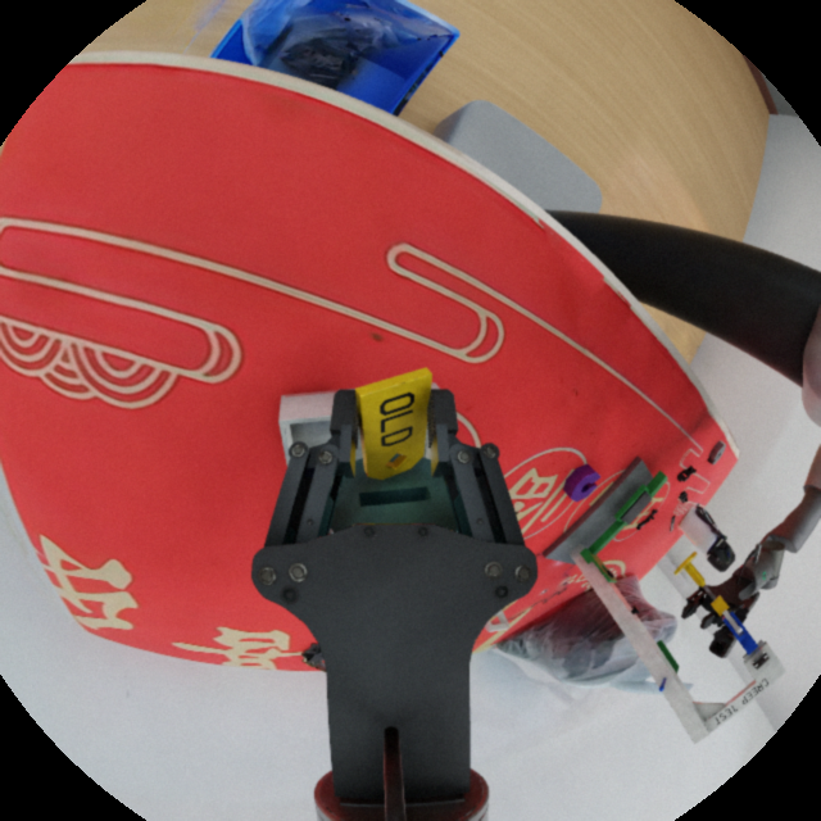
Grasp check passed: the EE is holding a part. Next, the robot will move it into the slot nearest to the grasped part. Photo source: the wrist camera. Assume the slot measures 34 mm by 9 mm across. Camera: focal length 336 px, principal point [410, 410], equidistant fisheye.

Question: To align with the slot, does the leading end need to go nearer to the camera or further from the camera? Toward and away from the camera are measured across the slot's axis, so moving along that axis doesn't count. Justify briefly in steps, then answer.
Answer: Leading end at [394, 470], slot at [394, 496]
Gap along the axis ≈ 4.3 mm
Pushed straight in, it lands at [394, 477]
Its miss has a component of 19.4 px further from the camera
Scale that way ≈ 1.4 px/mm
Offset = 19.4 / 1.4 = 13.9 mm
=> Nearer
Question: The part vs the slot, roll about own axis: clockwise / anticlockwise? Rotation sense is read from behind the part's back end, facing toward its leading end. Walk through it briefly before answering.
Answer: Across its leading end, its midline runs from [377, 477] to [411, 464]
Matched to the slot, that would run from [375, 472] to [413, 468]
So it's rolled about 17° anticlockwise
=> Anticlockwise
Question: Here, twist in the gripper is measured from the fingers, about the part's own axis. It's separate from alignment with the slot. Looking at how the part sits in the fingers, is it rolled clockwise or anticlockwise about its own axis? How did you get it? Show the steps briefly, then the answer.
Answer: Across its leading end, its midline runs from [377, 477] to [411, 464]
Square in the fingers, that would run from [375, 470] to [413, 470]
So it's rolled about 25° anticlockwise
=> Anticlockwise
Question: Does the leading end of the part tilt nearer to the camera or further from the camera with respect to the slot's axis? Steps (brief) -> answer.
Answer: If it were straight, the part would be seen about 49° from end-on
It's seen about 34° from end-on
Its back end leans 49 - 34 = 15° nearer to the camera, so its leading end points further from the camera
=> Further
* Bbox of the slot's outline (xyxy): [358, 486, 431, 506]
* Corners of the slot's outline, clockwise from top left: [358, 493], [427, 486], [431, 499], [360, 506]
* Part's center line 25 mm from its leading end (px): [394, 439]
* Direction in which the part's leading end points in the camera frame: [-0.04, 0.70, 0.71]
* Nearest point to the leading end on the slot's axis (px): [394, 490]
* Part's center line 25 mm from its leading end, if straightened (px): [394, 430]
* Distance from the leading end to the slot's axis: 13.9 mm
